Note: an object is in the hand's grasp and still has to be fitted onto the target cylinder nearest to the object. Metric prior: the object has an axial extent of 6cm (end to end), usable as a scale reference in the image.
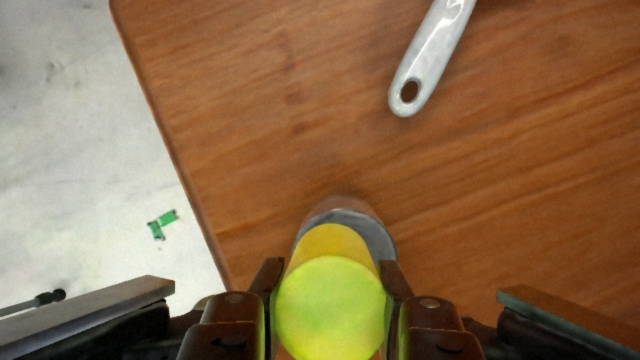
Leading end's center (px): (331, 260)
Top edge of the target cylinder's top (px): (344, 209)
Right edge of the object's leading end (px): (369, 261)
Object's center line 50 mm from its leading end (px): (331, 302)
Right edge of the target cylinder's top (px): (398, 263)
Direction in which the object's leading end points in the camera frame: [0.03, -0.04, 1.00]

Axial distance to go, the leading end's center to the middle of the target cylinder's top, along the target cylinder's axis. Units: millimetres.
Hard to tell when looking along the axis: probably 0 to 9 mm. A look from the side would help.
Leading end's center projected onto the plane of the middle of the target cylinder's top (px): (331, 257)
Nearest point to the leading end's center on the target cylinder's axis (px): (344, 266)

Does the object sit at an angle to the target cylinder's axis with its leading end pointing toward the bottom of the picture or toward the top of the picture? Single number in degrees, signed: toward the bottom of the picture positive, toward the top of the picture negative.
+1

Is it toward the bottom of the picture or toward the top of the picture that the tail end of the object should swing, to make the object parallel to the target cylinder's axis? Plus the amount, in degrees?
Down, 1°

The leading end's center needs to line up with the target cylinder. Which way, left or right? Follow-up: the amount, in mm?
Right, 5.1 mm

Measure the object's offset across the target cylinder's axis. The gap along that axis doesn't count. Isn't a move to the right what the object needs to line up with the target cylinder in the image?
Yes

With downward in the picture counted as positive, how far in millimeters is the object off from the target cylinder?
-2.1 mm

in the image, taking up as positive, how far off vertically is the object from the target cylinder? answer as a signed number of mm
+2.1 mm
